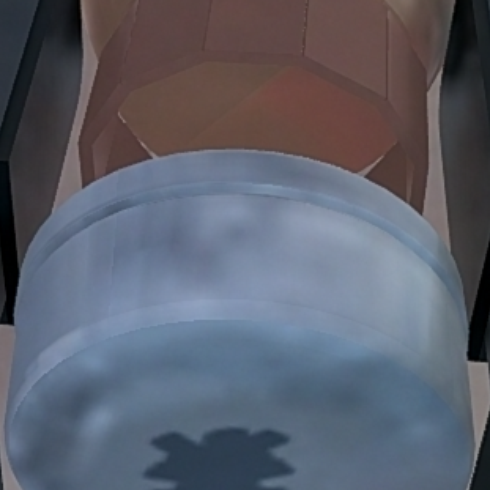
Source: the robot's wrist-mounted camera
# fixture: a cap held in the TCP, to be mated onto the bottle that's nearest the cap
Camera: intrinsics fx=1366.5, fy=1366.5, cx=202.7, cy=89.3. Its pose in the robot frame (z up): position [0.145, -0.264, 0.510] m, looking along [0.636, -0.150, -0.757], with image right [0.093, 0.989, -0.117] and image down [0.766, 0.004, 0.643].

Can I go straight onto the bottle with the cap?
No. Swing the cap's tail end 3.5 deg to the left, pivoting on its leading end. Shift the cap 2.2 mm toward the viewer. Then guide it straight on.
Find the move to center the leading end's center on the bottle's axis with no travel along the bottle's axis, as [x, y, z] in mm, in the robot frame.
[-2.3, -0.1, 0.0]
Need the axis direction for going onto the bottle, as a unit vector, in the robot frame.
[0.00, 0.00, -1.00]
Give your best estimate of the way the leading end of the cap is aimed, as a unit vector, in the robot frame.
[-0.01, -0.06, -1.00]
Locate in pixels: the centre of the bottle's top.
(250, 187)
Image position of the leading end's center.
(240, 308)
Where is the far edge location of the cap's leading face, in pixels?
(223, 438)
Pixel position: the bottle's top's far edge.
(236, 303)
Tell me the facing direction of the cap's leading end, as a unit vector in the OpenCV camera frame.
[0.06, -0.65, 0.76]
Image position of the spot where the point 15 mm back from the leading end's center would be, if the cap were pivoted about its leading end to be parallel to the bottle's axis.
(222, 444)
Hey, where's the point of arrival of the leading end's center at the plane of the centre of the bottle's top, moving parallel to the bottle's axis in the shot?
(253, 203)
